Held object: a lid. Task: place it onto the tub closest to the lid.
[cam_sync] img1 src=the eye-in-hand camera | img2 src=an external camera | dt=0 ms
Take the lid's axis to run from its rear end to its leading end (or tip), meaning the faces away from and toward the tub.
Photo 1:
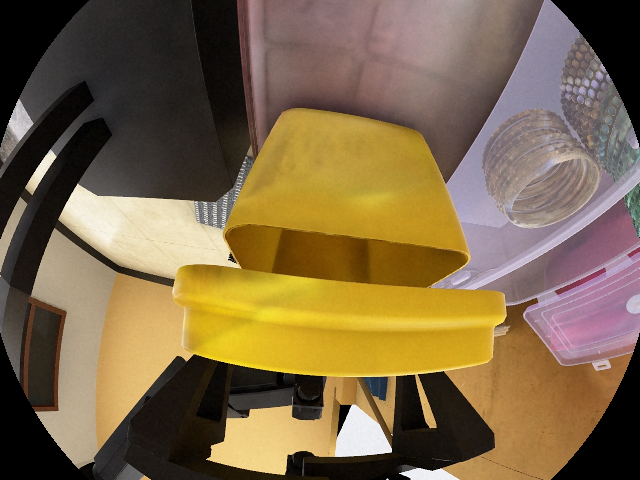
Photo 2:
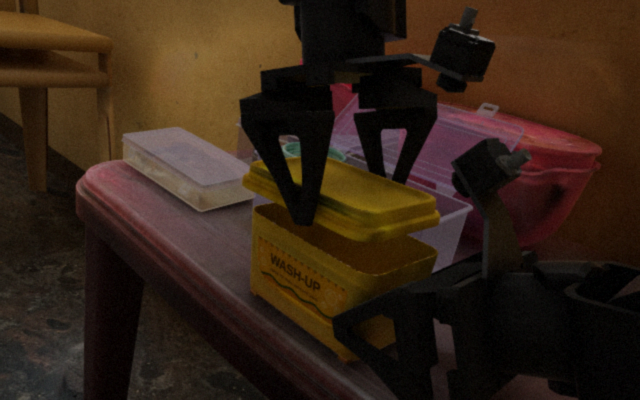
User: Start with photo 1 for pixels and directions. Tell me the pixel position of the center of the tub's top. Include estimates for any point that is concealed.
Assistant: (330, 294)
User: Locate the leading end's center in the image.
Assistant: (325, 328)
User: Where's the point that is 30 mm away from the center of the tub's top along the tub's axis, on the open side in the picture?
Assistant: (326, 353)
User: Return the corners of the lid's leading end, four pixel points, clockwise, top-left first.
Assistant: (152, 247), (524, 288), (370, 342), (250, 331)
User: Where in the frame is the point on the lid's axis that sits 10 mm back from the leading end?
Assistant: (324, 349)
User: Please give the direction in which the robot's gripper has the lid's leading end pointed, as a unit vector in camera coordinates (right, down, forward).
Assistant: [0.08, -0.86, 0.50]
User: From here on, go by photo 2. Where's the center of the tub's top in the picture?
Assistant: (342, 229)
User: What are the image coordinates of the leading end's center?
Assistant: (336, 202)
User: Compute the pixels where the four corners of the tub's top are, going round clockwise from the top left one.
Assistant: (244, 207), (322, 193), (446, 252), (370, 280)
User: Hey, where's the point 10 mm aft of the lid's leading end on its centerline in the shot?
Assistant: (338, 189)
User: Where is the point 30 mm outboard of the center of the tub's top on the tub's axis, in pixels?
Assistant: (349, 191)
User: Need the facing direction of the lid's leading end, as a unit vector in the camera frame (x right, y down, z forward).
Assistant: [-0.13, 0.94, 0.30]
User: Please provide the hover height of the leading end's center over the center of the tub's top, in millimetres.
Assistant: 18 mm
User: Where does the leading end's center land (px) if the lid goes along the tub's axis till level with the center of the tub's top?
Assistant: (332, 225)
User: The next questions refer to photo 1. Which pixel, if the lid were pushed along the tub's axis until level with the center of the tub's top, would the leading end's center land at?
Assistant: (328, 289)
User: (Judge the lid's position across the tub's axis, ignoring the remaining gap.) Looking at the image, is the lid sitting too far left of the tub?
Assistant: Yes
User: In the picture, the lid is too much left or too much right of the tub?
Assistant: Too much left
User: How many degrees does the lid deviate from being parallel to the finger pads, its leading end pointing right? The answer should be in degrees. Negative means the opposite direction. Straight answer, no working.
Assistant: 0
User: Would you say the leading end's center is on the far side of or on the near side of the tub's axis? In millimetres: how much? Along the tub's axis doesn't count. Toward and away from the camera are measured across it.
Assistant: near side, 8 mm
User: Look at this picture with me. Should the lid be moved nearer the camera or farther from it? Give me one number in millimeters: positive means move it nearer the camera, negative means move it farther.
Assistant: -8 mm
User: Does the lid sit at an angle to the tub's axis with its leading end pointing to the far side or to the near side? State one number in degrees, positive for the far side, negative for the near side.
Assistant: 2
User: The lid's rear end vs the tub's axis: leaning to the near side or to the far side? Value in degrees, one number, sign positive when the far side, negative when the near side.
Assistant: -2
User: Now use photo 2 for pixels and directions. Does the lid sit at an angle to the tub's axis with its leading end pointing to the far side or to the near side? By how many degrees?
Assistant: near side, 1 deg
